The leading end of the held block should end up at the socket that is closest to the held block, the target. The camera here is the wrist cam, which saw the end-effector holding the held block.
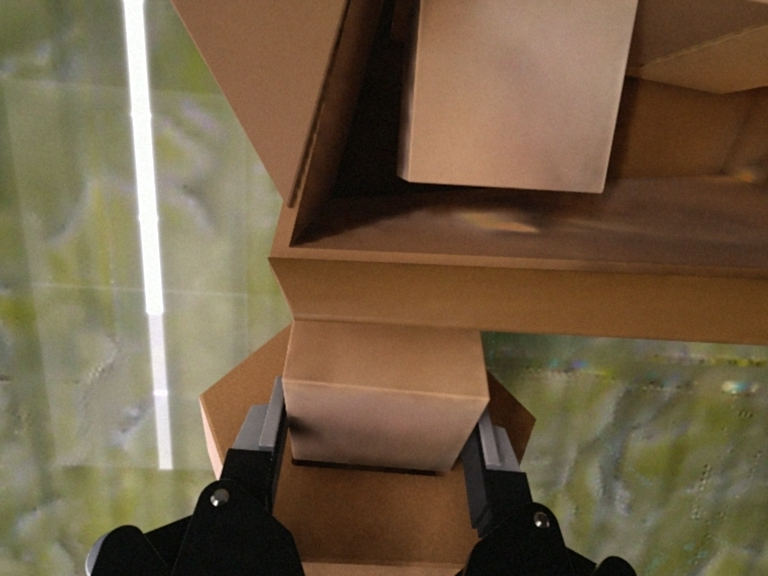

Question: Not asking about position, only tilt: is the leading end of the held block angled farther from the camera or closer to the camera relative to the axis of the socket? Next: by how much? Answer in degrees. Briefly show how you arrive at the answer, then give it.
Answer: Leading end at x=374, y=393
30 mm back along its center line: x=382, y=354
If it were straight, that would be at x=383, y=337
The difference has a component of 14.8 px closer to the camera
At about 1.86 px/mm, that's 14.8 / 1.86 = 8.0 mm
Its tail end leans asin(8.0 / 30) = 15° that way, so its leading end points farther from the camera
Answer: farther, 15°
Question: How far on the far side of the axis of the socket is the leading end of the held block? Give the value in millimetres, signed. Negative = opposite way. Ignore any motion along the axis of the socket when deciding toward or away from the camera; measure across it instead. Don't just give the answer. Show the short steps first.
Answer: Leading end at x=374, y=393, socket at x=372, y=406
Gap along the axis ≈ 8.5 mm
Pushed straight in, it lands at x=372, y=407
Its miss has a component of 0.2 px closer to the camera
Scale that way ≈ 1.89 px/mm
Offset = 0.2 / 1.89 = 0.1 mm
Answer: -0.1
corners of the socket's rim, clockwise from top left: x=310, y=351, x=434, y=361, x=451, y=477, x=290, y=467
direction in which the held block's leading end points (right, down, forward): [-0.11, 0.63, 0.77]
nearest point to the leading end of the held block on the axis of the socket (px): x=374, y=392
